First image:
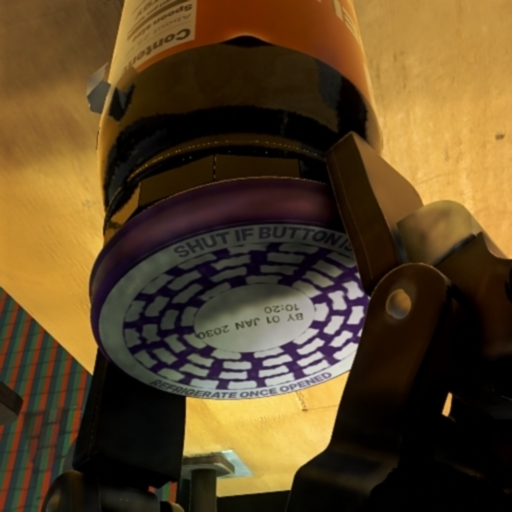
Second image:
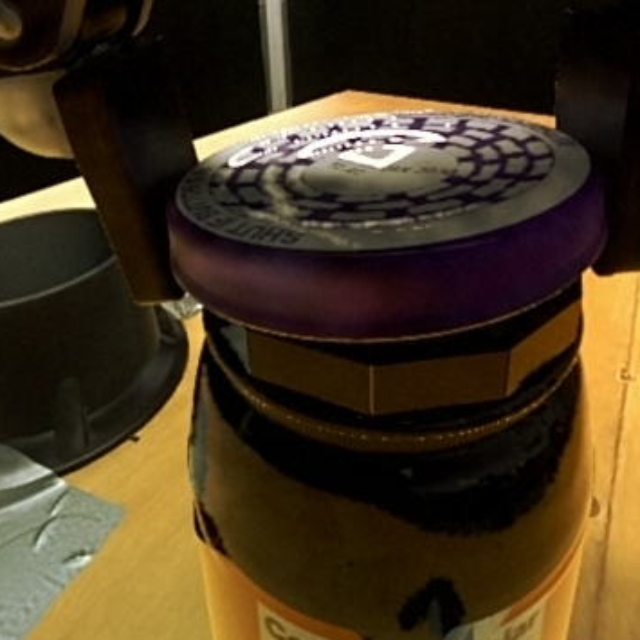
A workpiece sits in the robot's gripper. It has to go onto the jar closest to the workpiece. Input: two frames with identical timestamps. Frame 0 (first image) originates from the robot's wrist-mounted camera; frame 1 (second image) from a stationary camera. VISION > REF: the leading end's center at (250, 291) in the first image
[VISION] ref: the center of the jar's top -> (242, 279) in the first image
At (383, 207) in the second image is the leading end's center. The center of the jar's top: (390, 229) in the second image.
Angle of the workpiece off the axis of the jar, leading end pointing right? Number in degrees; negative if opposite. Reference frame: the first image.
-5.1
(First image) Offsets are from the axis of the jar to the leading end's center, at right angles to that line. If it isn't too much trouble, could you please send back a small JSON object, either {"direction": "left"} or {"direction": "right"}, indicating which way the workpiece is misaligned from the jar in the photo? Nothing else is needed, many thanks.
{"direction": "right"}
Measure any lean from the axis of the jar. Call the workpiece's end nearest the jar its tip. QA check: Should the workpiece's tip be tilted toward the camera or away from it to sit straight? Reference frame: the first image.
The tip should be tilted 1.8° toward the camera.
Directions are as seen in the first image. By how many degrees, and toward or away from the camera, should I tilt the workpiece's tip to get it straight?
1.8 degrees, toward the camera.
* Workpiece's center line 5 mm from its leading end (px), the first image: (253, 311)
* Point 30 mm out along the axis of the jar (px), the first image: (244, 410)
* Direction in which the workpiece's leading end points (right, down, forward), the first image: [-0.11, -0.76, 0.64]
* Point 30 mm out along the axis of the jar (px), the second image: (393, 46)
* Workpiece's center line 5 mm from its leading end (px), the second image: (381, 179)
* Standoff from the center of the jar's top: 3.3 mm
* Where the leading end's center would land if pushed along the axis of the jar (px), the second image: (383, 225)
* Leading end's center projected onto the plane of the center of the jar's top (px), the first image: (250, 279)
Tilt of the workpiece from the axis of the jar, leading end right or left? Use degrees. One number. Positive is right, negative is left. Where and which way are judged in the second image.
5.0
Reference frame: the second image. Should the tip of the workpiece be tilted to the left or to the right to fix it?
The tip should be tilted to the left.
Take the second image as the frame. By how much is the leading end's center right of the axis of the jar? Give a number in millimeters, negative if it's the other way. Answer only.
-1.3
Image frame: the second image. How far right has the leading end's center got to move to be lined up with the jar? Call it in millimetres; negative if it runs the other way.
1.3
